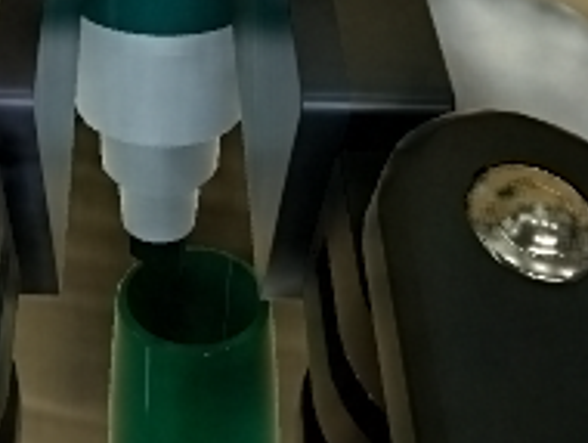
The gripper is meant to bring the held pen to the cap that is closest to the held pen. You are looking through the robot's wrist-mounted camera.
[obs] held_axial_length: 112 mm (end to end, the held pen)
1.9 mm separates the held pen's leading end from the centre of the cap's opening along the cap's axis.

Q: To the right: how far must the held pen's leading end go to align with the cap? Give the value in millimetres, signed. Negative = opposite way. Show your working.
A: Leading end at x=167, y=269, cap at x=193, y=294
Gap along the axis ≈ 1.9 mm
Pushed straight in, it lands at x=167, y=284
Its miss has a component of 25.7 px to the left
Scale that way ≈ 9.83 px/mm
Offset = 25.7 / 9.83 = 2.6 mm
Answer: 2.6
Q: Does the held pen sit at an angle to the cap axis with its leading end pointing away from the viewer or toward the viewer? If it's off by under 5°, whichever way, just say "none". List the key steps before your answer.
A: If it were straight, the held pen would be seen about 51° from end-on
It's seen about 50° from end-on
Its rear end leans 51 - 50 = 1° toward the viewer, so its leading end points away from the viewer
Answer: none
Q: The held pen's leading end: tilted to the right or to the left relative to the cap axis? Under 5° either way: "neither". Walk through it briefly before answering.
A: Leading end at x=167, y=269
20 mm back along its center line: x=171, y=96
If it were straight, that would be at x=165, y=95
The difference has a component of 5.5 px to the right
At about 10.62 px/mm, that's 5.5 / 10.62 = 0.5 mm
Its rear end leans asin(0.5 / 20) = 1° that way, so its leading end points to the left
Answer: neither
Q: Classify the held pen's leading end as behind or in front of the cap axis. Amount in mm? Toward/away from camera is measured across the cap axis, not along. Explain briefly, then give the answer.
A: Leading end at x=167, y=269, cap at x=193, y=294
Gap along the axis ≈ 1.9 mm
Pushed straight in, it lands at x=167, y=284
Its miss has a component of 9.3 px away from the viewer
Scale that way ≈ 6.78 px/mm
Offset = 9.3 / 6.78 = 1.4 mm
Answer: behind, 1.4 mm
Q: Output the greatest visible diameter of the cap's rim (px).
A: 134 px
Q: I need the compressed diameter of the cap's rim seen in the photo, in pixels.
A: 93 px
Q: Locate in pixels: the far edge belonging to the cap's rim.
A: x=192, y=250
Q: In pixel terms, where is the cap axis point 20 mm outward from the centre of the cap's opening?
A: x=193, y=120
